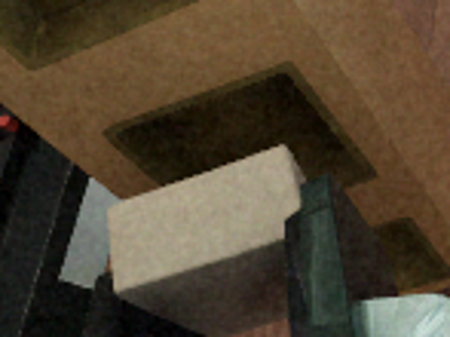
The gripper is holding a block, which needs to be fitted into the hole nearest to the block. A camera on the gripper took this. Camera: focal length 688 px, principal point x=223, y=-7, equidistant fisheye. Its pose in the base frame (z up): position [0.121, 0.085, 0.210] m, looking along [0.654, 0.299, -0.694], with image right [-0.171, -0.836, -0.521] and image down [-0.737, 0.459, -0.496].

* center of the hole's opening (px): x=243, y=157
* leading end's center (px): x=225, y=217
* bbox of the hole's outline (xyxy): [109, 71, 367, 219]
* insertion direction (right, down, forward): [0.04, -0.67, 0.75]
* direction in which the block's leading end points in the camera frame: [-0.16, -0.64, 0.75]
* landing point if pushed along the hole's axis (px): x=228, y=152
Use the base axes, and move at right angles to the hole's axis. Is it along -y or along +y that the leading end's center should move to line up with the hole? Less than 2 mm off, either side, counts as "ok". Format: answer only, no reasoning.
ok
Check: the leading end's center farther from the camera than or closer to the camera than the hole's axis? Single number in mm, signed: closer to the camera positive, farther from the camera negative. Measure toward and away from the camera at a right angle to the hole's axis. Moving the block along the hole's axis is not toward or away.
1.3
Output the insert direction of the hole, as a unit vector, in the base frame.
[0.97, -0.12, -0.21]
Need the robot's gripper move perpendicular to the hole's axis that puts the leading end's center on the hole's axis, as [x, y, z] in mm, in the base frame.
[-0.7, -1.4, -2.5]
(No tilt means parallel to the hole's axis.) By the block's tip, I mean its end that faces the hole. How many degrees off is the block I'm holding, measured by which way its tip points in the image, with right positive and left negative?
-11°
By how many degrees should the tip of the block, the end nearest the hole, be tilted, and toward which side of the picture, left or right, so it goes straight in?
11° to the right
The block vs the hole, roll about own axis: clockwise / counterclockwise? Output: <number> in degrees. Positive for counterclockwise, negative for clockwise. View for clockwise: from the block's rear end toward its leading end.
-10
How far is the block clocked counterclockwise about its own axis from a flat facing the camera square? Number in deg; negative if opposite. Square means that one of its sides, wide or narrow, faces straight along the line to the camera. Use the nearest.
16
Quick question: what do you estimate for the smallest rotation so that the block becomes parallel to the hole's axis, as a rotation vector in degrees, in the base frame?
[-2, 5, -10]
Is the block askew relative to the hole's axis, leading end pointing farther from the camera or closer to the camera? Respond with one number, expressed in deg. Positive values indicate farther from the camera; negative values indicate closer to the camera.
1
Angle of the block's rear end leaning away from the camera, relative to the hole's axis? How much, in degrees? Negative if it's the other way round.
-1
